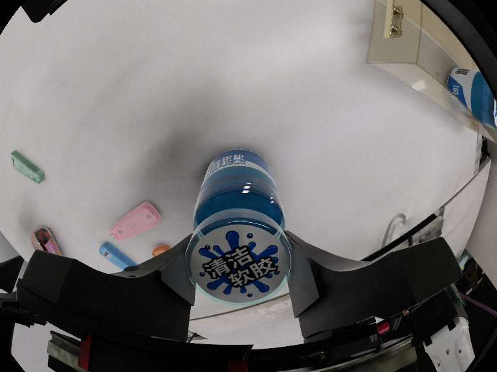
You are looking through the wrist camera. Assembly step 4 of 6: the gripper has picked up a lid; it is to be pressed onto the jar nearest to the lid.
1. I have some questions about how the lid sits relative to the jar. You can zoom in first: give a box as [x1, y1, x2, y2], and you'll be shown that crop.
[120, 140, 310, 330]
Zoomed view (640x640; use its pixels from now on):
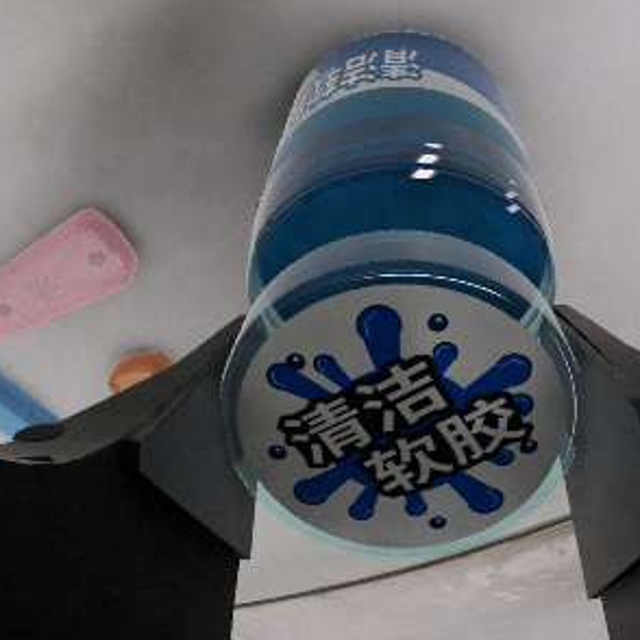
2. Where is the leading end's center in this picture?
(401, 387)
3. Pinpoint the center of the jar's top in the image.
(402, 303)
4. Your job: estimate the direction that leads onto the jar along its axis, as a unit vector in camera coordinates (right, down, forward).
[-0.05, -0.49, 0.87]
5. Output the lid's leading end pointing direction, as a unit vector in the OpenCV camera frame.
[-0.05, -0.21, 0.98]
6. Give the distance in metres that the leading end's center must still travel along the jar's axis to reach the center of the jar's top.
0.0139 m
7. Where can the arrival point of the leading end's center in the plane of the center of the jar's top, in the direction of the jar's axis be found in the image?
(400, 338)
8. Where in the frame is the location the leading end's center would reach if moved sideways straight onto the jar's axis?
(403, 353)
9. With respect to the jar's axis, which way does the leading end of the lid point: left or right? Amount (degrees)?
0 deg
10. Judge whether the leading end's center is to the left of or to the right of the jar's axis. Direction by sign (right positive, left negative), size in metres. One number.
-0.0004
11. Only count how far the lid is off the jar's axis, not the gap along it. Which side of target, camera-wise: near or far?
Far.
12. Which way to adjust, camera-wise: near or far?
Near.
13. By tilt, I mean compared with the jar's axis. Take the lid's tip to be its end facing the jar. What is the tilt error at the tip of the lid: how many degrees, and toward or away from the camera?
17° away from the camera
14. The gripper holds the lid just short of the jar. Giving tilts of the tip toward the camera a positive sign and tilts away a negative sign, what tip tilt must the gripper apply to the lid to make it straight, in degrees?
+17°
